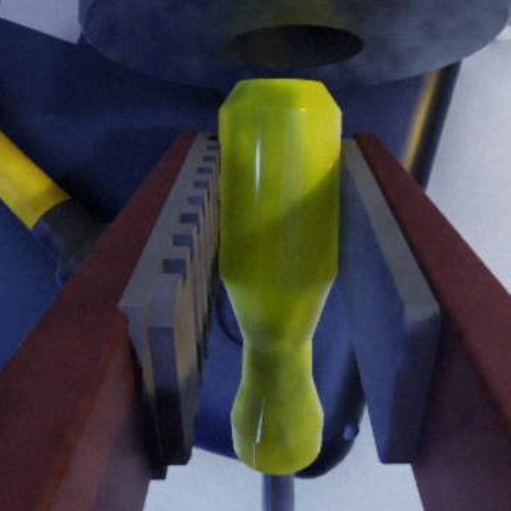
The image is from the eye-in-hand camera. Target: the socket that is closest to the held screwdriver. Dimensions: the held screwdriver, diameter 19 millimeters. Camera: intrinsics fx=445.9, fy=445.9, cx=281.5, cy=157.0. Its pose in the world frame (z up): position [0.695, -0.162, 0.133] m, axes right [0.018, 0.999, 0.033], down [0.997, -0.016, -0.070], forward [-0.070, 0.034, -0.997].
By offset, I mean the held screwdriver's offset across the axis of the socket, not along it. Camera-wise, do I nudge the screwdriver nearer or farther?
nearer
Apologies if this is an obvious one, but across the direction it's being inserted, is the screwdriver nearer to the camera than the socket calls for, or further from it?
further
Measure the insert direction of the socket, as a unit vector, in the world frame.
[-1.00, 0.00, 0.00]
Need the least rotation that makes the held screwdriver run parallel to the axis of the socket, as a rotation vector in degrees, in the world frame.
[0, -7, 1]
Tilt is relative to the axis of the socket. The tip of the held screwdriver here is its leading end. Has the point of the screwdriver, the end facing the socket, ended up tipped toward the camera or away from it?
Toward the camera
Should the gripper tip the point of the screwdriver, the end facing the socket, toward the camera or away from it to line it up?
Away from it
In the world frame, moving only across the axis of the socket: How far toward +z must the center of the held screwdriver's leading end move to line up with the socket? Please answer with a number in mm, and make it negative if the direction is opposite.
1.8
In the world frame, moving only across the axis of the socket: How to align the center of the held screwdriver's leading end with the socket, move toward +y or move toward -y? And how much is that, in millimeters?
+y, 2.1 mm
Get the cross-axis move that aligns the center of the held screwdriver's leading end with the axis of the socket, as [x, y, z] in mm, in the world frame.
[0.0, 2.1, 1.8]
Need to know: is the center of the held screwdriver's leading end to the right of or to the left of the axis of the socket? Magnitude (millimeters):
Left, 2.2 mm
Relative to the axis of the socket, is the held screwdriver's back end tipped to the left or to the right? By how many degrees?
Left, 1°
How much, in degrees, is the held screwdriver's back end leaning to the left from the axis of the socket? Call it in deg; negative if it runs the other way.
1
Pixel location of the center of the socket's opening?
(293, 49)
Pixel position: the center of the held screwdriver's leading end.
(280, 82)
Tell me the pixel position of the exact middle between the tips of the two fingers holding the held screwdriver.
(278, 187)
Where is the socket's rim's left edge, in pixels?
(224, 51)
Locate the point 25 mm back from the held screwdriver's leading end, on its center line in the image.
(279, 242)
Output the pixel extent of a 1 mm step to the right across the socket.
6.6
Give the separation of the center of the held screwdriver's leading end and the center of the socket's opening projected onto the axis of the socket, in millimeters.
4.6 mm
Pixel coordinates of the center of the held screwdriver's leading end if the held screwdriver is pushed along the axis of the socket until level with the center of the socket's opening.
(279, 53)
